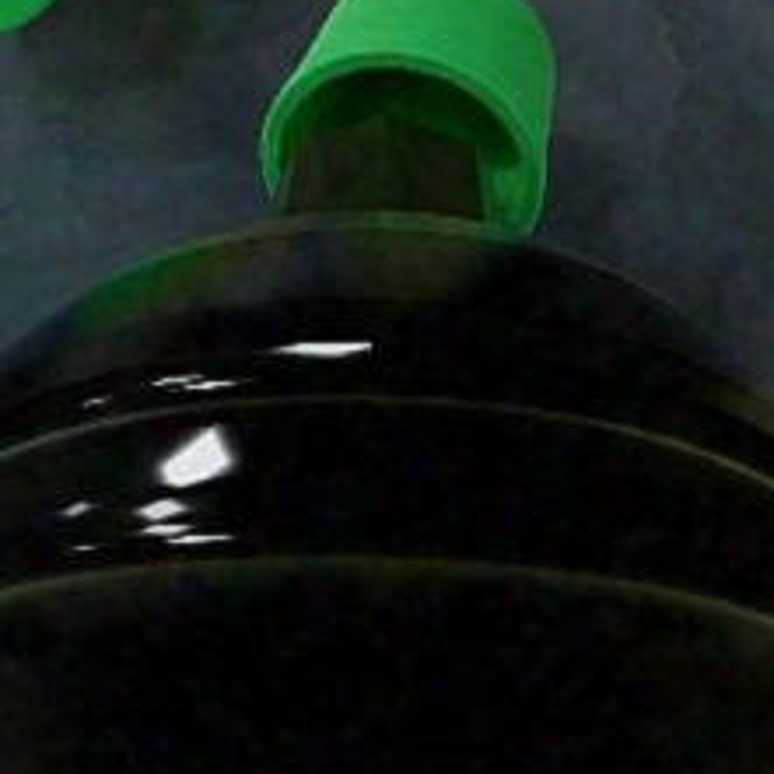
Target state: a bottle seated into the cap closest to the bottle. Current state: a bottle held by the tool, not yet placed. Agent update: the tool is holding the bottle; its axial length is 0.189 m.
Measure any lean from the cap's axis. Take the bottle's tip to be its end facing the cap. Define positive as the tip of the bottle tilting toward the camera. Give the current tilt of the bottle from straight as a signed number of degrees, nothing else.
-7.2
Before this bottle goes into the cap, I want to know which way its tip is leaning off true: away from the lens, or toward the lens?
Away from the lens
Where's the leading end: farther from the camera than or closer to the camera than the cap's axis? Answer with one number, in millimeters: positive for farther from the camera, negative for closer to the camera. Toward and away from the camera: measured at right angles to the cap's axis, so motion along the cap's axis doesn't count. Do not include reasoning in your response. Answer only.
1.5
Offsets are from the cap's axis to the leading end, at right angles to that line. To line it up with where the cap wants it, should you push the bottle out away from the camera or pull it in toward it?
Pull in
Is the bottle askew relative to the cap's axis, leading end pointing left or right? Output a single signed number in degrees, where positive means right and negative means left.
-9.1
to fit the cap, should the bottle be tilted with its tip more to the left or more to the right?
right
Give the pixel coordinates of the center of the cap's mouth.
(399, 175)
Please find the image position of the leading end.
(385, 220)
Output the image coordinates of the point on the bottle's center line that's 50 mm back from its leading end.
(375, 586)
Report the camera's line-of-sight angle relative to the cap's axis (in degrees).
35.9°
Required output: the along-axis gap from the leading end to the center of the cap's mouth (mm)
6.2 mm
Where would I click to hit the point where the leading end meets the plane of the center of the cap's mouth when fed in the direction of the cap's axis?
(397, 186)
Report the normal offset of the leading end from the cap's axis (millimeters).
1.6 mm
